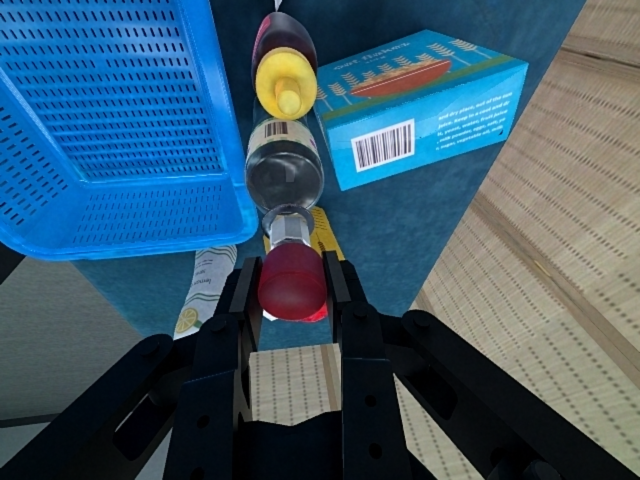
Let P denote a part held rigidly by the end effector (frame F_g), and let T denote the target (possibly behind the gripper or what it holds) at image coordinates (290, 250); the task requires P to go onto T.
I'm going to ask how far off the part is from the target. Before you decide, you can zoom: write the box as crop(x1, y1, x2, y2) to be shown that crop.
crop(220, 170, 410, 360)
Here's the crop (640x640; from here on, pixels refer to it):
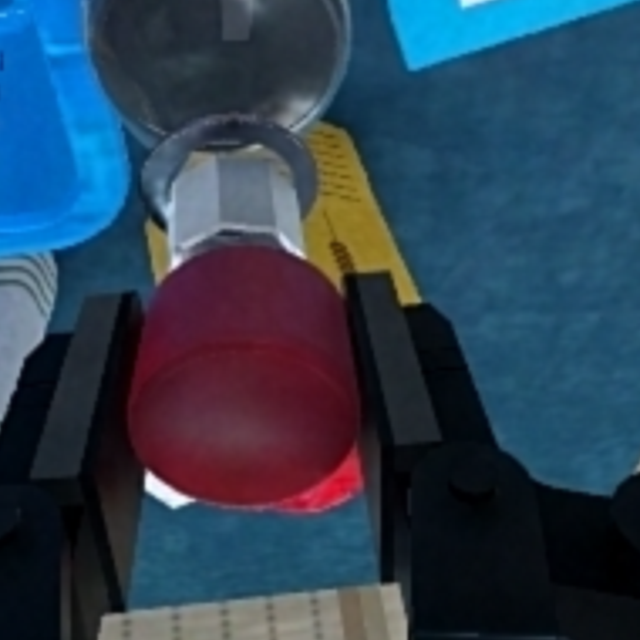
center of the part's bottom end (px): [247, 331]
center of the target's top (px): [236, 271]
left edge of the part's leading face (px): [145, 336]
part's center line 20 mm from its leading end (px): [245, 427]
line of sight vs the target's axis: 47°
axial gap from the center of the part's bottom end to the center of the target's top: 22.7 mm
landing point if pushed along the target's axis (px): [238, 222]
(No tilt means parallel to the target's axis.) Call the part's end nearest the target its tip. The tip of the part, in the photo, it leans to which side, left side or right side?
right
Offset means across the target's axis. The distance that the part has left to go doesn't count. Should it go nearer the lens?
No
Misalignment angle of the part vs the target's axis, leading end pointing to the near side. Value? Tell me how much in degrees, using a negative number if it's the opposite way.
-14
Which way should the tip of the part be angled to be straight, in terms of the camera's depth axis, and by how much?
Toward the camera, 14°
